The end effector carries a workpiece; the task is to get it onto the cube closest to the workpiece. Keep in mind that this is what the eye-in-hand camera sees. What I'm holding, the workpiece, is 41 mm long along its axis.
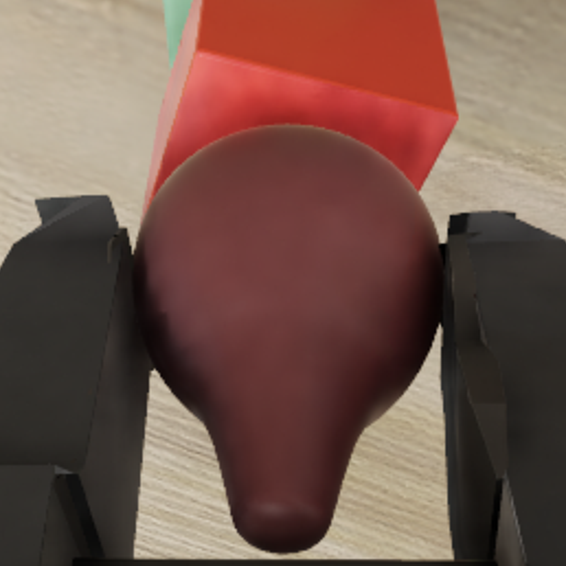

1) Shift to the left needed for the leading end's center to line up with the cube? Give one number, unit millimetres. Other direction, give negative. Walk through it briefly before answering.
Leading end at [286, 224], cube at [288, 188]
Gap along the axis ≈ 6.8 mm
Pushed straight on, it lands at [287, 189]
Its miss has a component of 0.6 px to the left
Scale that way ≈ 8.72 px/mm
Offset = 0.6 / 8.72 = 0.1 mm
=> -0.1
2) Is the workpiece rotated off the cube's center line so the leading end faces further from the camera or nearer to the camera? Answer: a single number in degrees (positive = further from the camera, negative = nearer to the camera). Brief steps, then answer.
Leading end at [286, 224]
30 mm back along its center line: [282, 438]
If it were straight, that would be at [284, 425]
The difference has a component of 13.0 px further from the camera
At about 7.53 px/mm, that's 13.0 / 7.53 = 1.7 mm
Its back end leans asin(1.7 / 30) = 3° that way, so its leading end points nearer to the camera
=> -3
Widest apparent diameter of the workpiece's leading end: 267 px
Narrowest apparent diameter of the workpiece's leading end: 201 px
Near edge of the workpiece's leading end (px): [288, 117]
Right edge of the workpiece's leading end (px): [421, 227]
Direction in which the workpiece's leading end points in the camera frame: [0.10, -0.65, 0.76]
